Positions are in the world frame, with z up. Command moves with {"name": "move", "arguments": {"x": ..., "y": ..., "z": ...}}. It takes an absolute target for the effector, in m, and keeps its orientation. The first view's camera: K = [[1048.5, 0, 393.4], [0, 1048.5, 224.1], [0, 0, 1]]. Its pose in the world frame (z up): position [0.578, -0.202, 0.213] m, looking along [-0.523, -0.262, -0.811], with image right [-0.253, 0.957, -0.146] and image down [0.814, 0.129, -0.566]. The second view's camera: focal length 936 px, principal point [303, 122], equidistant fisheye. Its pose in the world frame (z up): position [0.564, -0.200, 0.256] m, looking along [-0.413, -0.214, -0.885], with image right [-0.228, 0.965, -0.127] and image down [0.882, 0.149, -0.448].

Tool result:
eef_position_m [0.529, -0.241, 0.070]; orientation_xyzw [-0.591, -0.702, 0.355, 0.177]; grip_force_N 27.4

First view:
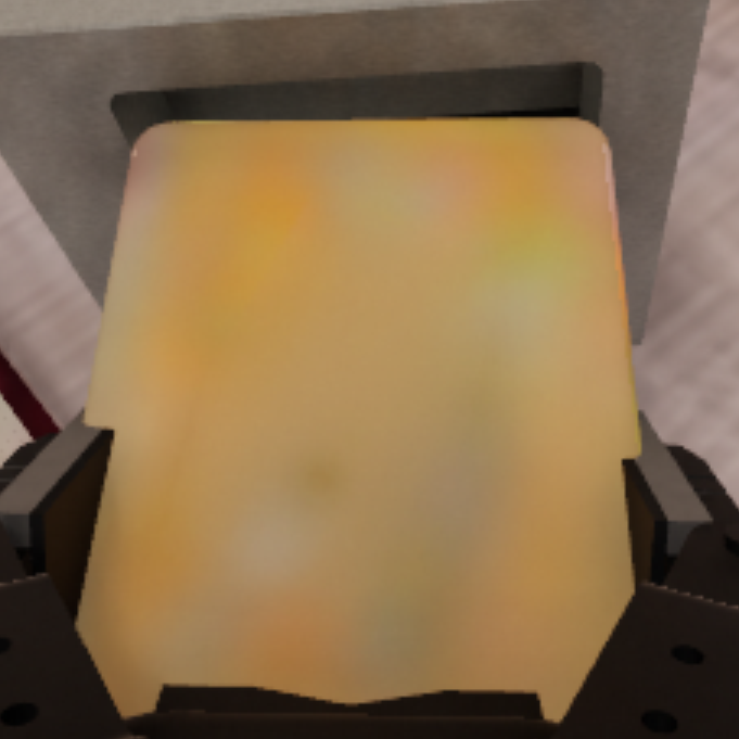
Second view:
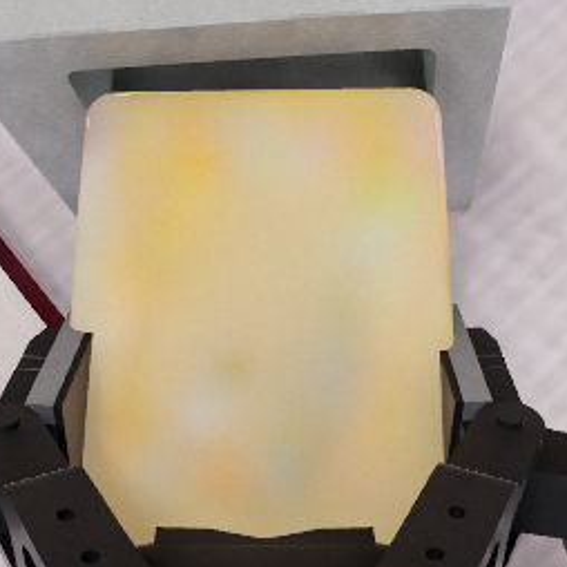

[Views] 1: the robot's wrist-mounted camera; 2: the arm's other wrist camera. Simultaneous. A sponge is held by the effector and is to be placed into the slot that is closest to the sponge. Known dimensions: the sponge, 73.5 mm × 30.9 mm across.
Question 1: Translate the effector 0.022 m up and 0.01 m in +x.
{"name": "move", "arguments": {"x": 0.539, "y": -0.241, "z": 0.092}}
